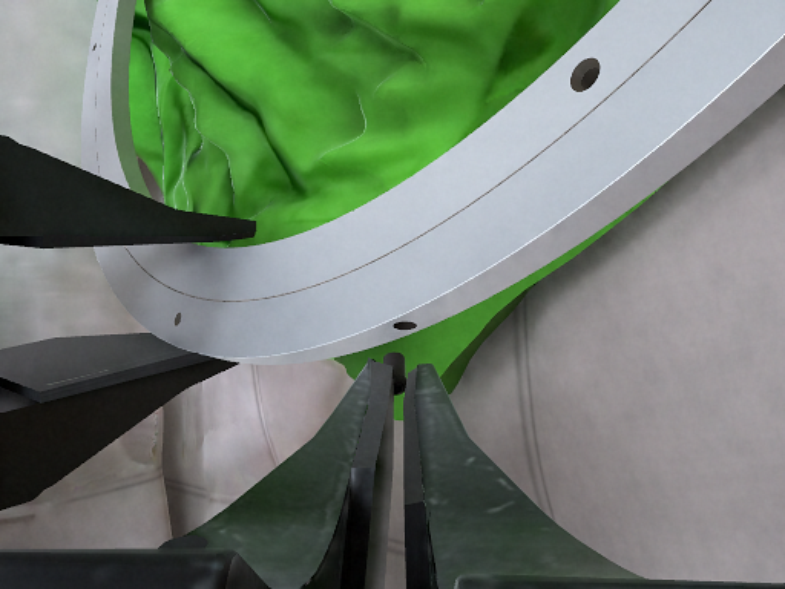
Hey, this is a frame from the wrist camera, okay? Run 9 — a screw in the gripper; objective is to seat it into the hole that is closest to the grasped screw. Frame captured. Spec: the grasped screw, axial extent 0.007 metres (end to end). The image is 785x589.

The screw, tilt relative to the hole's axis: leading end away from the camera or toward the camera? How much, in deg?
Away, 20°

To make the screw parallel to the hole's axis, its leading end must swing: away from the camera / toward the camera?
Toward

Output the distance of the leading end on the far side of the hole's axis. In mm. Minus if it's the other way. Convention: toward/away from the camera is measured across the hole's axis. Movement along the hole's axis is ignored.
5.3

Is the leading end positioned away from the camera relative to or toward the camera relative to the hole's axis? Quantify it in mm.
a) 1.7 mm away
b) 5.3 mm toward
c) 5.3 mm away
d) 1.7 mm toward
c

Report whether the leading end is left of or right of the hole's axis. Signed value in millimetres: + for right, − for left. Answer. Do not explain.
-2.2

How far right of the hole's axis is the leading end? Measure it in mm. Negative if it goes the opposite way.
-2.2
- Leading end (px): [394, 359]
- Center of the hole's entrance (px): [404, 325]
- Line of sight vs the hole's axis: 68°
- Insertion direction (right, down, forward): [-0.01, -0.92, 0.40]
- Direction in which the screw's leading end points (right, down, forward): [-0.02, -0.73, 0.69]
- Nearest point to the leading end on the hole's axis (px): [405, 349]
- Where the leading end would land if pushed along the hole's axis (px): [393, 336]
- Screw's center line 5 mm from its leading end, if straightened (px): [394, 384]
